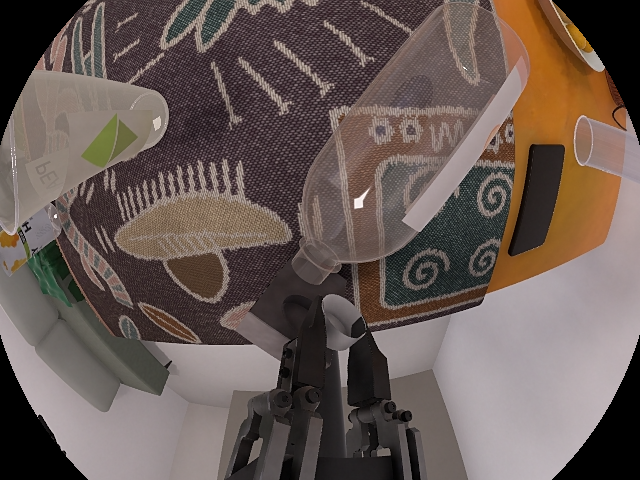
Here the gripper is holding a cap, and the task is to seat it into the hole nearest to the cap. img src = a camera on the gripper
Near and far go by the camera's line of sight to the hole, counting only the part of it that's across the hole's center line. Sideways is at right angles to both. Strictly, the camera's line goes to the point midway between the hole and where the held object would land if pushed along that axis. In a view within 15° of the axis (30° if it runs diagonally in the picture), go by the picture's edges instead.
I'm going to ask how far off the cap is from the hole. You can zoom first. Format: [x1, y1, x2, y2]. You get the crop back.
[220, 280, 360, 420]
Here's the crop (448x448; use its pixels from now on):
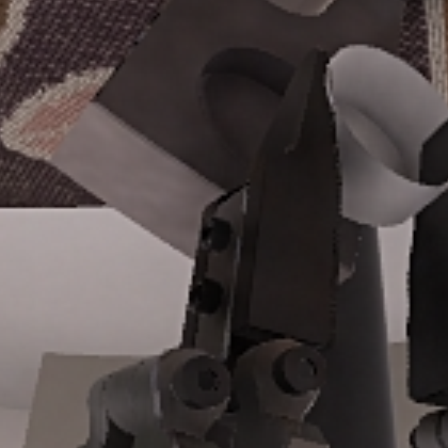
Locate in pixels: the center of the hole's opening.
(276, 114)
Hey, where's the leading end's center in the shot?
(350, 159)
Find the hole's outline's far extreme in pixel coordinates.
(314, 83)
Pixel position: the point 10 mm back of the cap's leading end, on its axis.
(382, 130)
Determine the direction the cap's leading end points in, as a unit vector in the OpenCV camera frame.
[-0.57, 0.73, 0.36]
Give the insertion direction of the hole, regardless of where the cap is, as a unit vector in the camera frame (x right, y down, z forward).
[-0.57, 0.73, 0.37]
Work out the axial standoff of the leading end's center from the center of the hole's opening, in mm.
7.0
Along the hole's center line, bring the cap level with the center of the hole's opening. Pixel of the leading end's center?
(329, 177)
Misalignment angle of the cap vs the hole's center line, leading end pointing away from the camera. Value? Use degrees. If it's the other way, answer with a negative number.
-1
